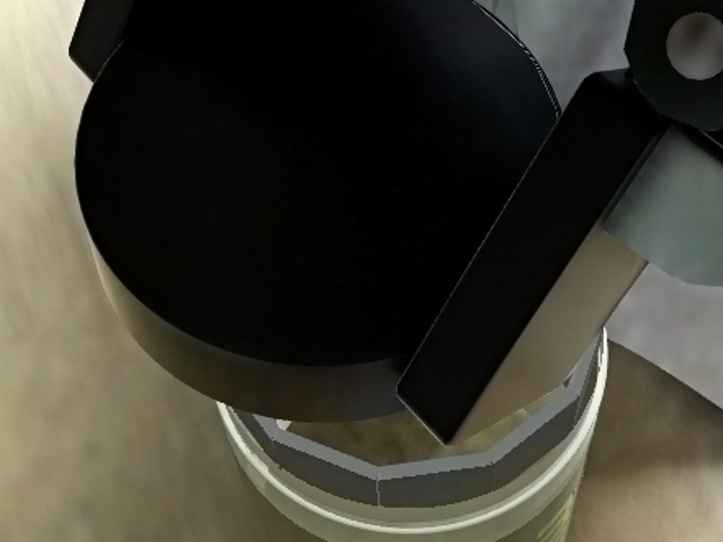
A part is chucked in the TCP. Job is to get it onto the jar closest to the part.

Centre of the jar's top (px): [402, 283]
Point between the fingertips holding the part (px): [292, 230]
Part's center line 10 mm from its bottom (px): [321, 152]
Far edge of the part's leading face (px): [309, 27]
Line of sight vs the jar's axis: 29.9 degrees
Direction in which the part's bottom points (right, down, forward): [0.01, 0.59, 0.81]
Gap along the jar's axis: 6.3 mm
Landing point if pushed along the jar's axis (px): [327, 234]

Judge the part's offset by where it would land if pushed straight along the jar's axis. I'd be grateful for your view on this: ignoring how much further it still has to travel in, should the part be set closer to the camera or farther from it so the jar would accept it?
closer

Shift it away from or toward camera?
Toward

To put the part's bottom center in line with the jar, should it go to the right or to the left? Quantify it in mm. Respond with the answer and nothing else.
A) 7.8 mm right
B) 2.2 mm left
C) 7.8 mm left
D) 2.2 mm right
A

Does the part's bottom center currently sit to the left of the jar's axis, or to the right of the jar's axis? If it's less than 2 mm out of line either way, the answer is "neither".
Left

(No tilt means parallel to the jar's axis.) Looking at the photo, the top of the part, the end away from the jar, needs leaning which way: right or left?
left

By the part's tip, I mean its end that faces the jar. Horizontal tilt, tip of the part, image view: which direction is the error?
Left

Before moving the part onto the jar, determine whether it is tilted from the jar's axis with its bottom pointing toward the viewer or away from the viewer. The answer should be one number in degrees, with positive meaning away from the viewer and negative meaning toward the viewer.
2.0

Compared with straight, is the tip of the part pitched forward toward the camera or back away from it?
The tip is pitched back away from the camera.
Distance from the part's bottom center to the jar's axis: 10.7 mm
